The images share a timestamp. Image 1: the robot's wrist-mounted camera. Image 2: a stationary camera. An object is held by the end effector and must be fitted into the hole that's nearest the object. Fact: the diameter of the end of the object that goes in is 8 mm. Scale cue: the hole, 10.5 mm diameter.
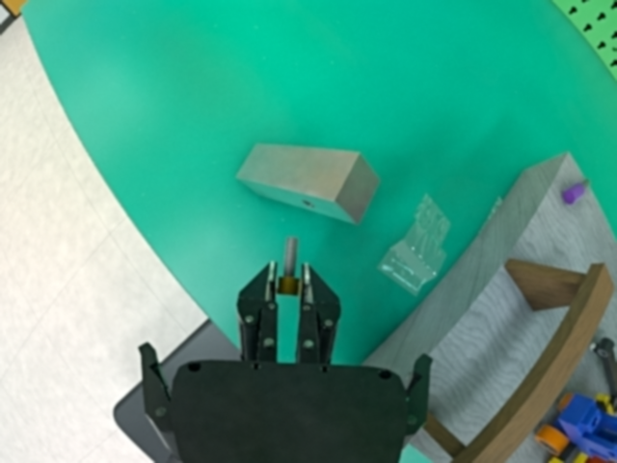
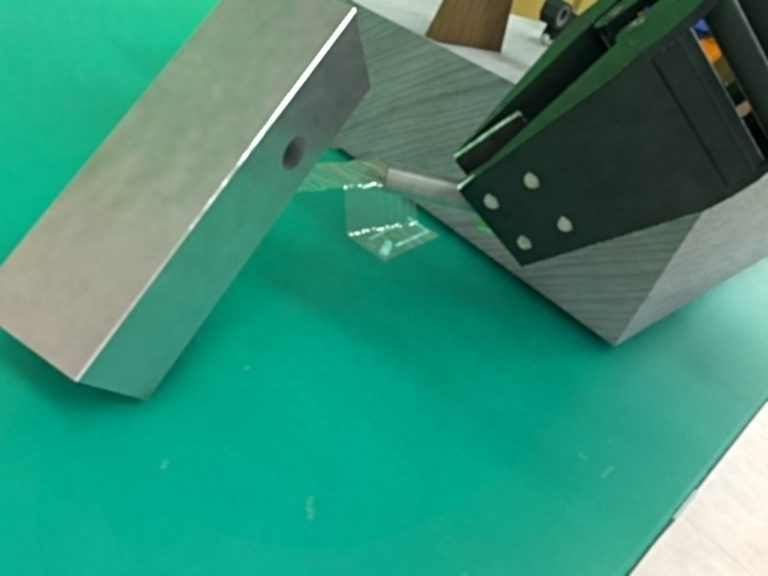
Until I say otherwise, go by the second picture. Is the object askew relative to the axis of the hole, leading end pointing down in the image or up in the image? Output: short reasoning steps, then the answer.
Leading end at (385, 176)
10 mm back along its center line: (422, 185)
If it were straight, that would be at (417, 193)
The difference has a component of 9.1 px up in the image
At about 3.91 px/mm, that's 9.1 / 3.91 = 2.3 mm
Its rear end leans asin(2.3 / 10) = 13° that way, so its leading end points down in the image
So: Down

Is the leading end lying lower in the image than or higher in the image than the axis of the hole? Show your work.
Leading end at (385, 176), hole at (294, 153)
Gap along the axis ≈ 26.8 mm
Pushed straight in, it lands at (302, 134)
Its miss has a component of 20.3 px up in the image
Scale that way ≈ 3.69 px/mm
Offset = 20.3 / 3.69 = 5.5 mm
So: Higher

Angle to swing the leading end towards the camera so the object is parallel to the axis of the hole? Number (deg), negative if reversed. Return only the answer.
-19
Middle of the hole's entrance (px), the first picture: (308, 203)
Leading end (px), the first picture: (292, 237)
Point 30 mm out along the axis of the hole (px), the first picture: (287, 241)
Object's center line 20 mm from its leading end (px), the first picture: (289, 267)
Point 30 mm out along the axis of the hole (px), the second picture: (386, 200)
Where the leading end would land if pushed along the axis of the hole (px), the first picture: (311, 203)

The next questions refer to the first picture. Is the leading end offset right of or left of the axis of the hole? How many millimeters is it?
Right, 1.9 mm

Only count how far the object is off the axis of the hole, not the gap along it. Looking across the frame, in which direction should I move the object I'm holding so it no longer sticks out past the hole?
To the left.
